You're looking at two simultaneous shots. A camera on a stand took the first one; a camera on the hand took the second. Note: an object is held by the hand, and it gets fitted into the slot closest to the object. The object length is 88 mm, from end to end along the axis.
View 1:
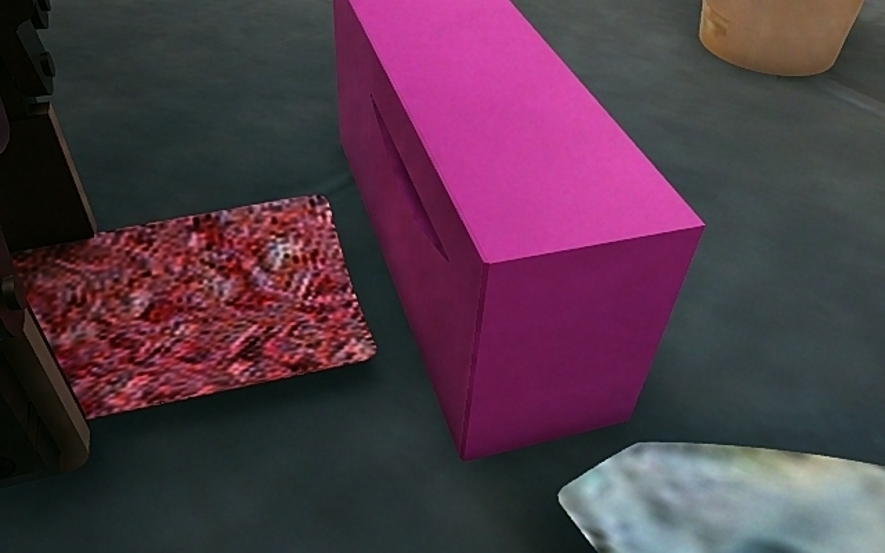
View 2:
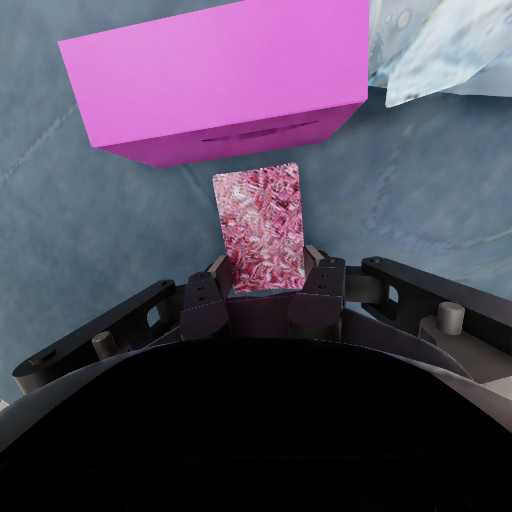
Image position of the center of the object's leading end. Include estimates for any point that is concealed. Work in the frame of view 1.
[350, 274]

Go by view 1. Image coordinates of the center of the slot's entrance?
[404, 182]

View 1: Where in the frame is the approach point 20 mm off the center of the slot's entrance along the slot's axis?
[305, 196]

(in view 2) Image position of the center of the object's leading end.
[253, 168]

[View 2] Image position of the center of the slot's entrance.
[257, 134]

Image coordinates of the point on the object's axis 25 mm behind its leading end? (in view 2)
[259, 208]

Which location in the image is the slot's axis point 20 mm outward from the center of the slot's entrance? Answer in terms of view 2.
[262, 177]

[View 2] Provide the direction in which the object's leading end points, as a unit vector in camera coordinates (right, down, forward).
[-0.14, -0.95, -0.28]

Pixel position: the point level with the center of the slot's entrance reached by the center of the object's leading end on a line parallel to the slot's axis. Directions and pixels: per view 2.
[251, 150]

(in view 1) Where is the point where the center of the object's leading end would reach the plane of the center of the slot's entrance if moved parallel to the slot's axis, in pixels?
[397, 266]

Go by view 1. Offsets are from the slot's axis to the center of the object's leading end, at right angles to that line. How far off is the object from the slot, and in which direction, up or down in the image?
17.8 mm down

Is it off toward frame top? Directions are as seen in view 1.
No

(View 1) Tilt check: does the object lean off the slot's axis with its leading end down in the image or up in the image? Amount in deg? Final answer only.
1° up

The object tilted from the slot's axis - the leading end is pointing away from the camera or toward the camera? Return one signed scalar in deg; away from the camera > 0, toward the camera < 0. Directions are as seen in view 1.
0

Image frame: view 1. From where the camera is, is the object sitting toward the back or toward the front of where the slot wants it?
back

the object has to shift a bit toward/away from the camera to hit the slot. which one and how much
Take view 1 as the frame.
toward, 21.5 mm

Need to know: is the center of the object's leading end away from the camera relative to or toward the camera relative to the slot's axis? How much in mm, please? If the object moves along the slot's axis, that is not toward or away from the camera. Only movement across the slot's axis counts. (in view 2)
27.6 mm away

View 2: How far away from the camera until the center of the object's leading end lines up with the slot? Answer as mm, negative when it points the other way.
-27.6

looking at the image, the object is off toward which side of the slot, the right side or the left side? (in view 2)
the left side

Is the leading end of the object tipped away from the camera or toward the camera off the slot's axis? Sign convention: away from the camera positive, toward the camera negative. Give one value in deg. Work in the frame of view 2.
-1
